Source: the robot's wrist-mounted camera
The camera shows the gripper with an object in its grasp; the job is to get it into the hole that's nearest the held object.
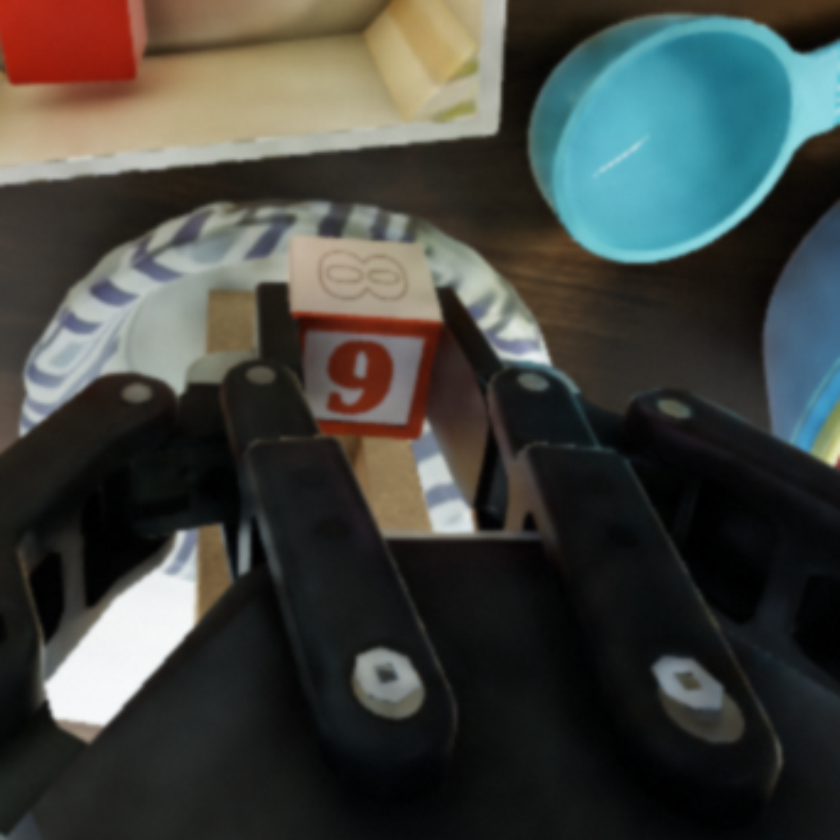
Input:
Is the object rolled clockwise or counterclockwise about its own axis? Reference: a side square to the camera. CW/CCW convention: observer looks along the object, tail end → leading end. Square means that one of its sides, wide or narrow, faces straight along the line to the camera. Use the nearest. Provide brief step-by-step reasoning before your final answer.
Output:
Across its leading end, its midline runs from (278, 382) to (411, 391)
Square to the camera, that would run from (279, 375) to (411, 399)
So it's rolled about 10° counterclockwise
Final answer: counterclockwise

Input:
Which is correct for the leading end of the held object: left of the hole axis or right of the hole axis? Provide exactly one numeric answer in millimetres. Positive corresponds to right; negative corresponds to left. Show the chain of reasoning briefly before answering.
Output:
Leading end at (344, 386), hole at (306, 479)
Gap along the axis ≈ 27.9 mm
Pushed straight in, it lands at (329, 477)
Its miss has a component of 21.8 px right
Scale that way ≈ 4.34 px/mm
Offset = 21.8 / 4.34 = 5.0 mm
Final answer: 5.0

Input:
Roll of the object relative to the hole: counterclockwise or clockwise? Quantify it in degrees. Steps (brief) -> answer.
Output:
Across its leading end, its midline runs from (278, 382) to (411, 391)
Matched to the hole, that would run from (278, 384) to (410, 389)
So it's rolled about 3° clockwise
Final answer: 3 deg clockwise

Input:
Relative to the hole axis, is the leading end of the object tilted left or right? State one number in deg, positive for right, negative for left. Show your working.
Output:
Leading end at (344, 386)
20 mm back along its center line: (356, 312)
If it were straight, that would be at (357, 312)
The difference has a component of 1.4 px left
At about 4.98 px/mm, that's 1.4 / 4.98 = 0.3 mm
Its tail end leans asin(0.3 / 20) = 1° that way, so its leading end points right
Final answer: 1

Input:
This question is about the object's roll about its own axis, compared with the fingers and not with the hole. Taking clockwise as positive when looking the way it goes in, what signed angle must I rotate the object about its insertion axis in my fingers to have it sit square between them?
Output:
-3°

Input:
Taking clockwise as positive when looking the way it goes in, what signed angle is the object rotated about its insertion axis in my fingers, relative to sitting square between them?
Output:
3°

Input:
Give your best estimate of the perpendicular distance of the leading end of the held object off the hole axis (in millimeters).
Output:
5.5
